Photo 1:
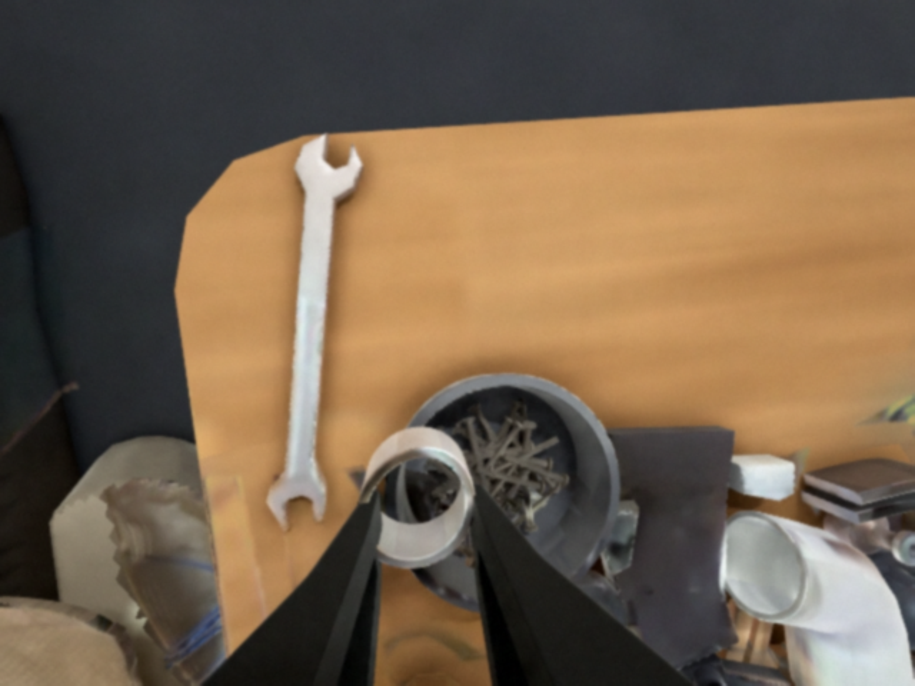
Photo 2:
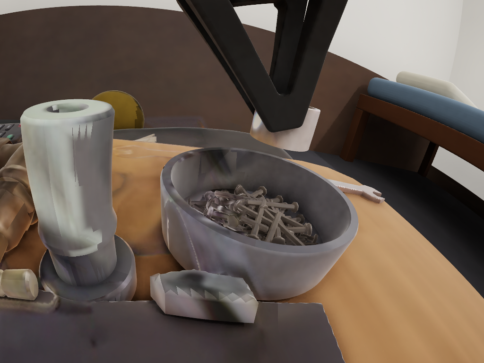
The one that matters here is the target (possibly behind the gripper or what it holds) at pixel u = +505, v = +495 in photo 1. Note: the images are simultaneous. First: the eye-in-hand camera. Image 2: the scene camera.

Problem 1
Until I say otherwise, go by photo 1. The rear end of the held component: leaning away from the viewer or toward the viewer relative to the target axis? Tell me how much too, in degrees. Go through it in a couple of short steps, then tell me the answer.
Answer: If it were straight, the held component would be seen about 20° from end-on
It's seen about 21° from end-on
Its rear end leans 21 - 20 = 1° away from the viewer, so its leading end points toward the viewer
Final answer: away, 1 degree
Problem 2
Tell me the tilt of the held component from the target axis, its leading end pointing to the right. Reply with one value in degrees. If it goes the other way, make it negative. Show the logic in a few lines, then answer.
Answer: Leading end at (416, 477)
10 mm back along its center line: (416, 492)
If it were straight, that would be at (416, 491)
The difference has a component of 0.5 px to the left
At about 3.97 px/mm, that's 0.5 / 3.97 = 0.1 mm
Its rear end leans asin(0.1 / 10) = 1° that way, so its leading end points to the right
Final answer: 1
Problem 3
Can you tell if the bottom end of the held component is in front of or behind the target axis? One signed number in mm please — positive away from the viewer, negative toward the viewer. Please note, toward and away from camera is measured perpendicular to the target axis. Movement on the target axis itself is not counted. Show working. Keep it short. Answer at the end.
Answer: Photo 1: leading end at (416, 477), target at (505, 495)
Photo 2: leading end at (279, 140), target at (264, 183)
Let g be the gap along the axis, d the offset away from photo 1's camera, and s the offset to the right in photo 1
s ≈ -23.6 mm
In photo 1 it looks -16.1 mm out along the axis: 0.44 g + 0.88 d + 0.18 s = -16.1
In photo 2 it looks 22.1 mm out along the axis: 0.91 g - 0.25 d - 0.33 s = 22.1
Solving: g = 10.6 mm, d = -18.8 mm
Final answer: -18.8
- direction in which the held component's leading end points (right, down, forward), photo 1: [-0.10, -0.04, 0.99]
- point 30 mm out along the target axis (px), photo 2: (286, 106)
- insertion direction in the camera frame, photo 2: [-0.22, 0.88, 0.43]
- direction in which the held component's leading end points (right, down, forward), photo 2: [-0.20, 0.88, 0.43]
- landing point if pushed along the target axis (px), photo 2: (273, 160)
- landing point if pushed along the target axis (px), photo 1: (416, 464)
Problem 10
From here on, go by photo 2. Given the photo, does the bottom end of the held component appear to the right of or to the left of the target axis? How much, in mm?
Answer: right, 0.9 mm
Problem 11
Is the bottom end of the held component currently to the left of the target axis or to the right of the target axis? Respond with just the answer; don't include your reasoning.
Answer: right
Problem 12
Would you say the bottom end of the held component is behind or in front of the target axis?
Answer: behind
